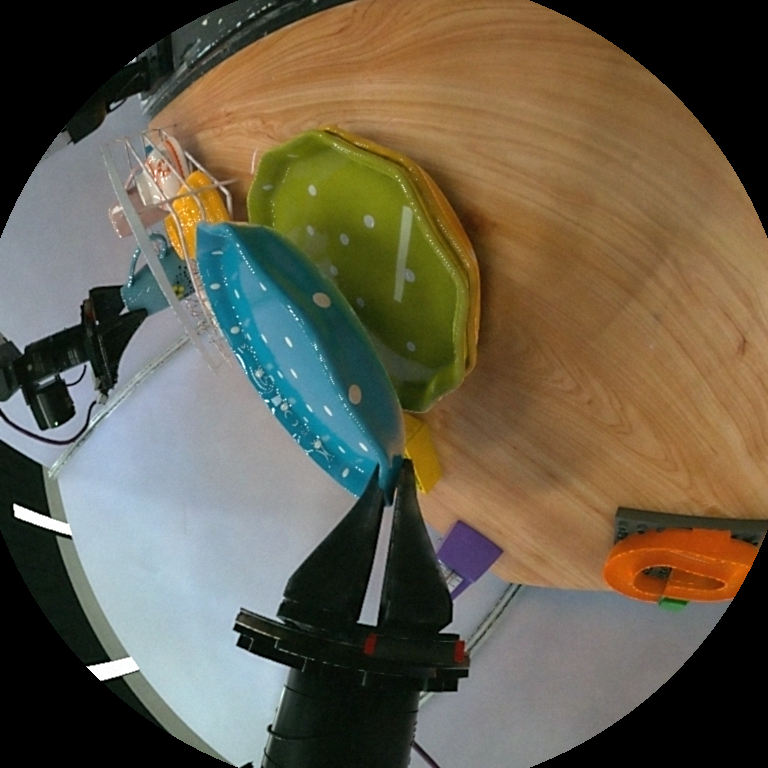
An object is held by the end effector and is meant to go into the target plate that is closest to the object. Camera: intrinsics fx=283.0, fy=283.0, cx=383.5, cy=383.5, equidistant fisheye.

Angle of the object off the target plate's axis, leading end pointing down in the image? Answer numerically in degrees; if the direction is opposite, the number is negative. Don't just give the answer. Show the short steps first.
Leading end at (302, 357)
20 mm back along its center line: (276, 375)
If it were straight, that would be at (277, 377)
The difference has a component of 1.9 px up in the image
At about 1.62 px/mm, that's 1.9 / 1.62 = 1.2 mm
Its back end leans asin(1.2 / 20) = 3° that way, so its leading end points down in the image
So: 3
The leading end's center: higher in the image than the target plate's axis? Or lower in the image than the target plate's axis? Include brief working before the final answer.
Leading end at (302, 357), target plate at (326, 293)
Gap along the axis ≈ 33.4 mm
Pushed straight in, it lands at (340, 329)
Its miss has a component of 37.8 px down in the image
Scale that way ≈ 1.51 px/mm
Offset = 37.8 / 1.51 = 25.0 mm
So: lower
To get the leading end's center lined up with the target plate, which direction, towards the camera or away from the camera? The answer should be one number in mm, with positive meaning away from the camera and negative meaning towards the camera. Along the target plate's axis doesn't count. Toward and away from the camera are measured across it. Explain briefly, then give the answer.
Leading end at (302, 357), target plate at (326, 293)
Gap along the axis ≈ 33.4 mm
Pushed straight in, it lands at (340, 329)
Its miss has a component of 8.2 px away from the camera
Scale that way ≈ 0.69 px/mm
Offset = 8.2 / 0.69 = 11.9 mm
So: -11.9
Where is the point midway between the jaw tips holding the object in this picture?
(393, 476)
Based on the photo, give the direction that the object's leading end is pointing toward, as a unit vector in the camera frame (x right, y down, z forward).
[0.69, -0.57, 0.46]
